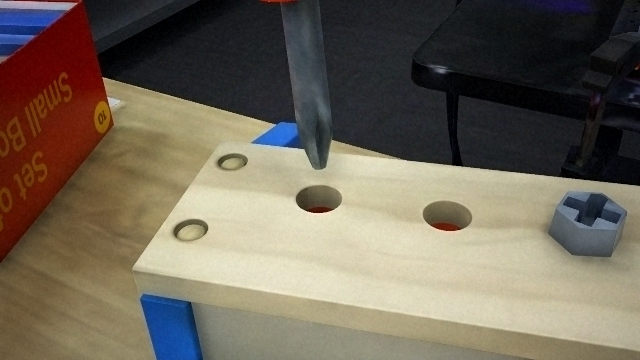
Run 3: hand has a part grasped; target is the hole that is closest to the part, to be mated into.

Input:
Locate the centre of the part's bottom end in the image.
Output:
(319, 167)
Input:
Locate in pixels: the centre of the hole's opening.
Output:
(319, 198)
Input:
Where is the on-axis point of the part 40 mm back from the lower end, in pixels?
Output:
(304, 38)
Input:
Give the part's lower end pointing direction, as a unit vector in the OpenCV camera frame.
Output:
[0.11, 0.88, 0.46]
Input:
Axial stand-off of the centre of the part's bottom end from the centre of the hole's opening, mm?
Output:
14 mm
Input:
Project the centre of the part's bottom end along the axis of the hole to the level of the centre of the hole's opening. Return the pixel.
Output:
(320, 203)
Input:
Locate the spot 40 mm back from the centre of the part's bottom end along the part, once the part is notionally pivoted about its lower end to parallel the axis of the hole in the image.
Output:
(315, 44)
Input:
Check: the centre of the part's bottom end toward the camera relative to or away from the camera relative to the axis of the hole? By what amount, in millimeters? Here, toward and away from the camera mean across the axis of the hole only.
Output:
toward, 3 mm
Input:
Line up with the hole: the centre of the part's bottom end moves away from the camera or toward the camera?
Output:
away
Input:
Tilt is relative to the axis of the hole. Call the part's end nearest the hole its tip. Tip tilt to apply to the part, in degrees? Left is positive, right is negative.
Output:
+4°
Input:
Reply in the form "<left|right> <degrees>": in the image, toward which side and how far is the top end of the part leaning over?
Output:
left 4
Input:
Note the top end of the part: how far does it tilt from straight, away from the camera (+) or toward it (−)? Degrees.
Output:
8°
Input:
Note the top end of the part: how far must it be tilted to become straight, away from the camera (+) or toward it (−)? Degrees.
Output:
-8°
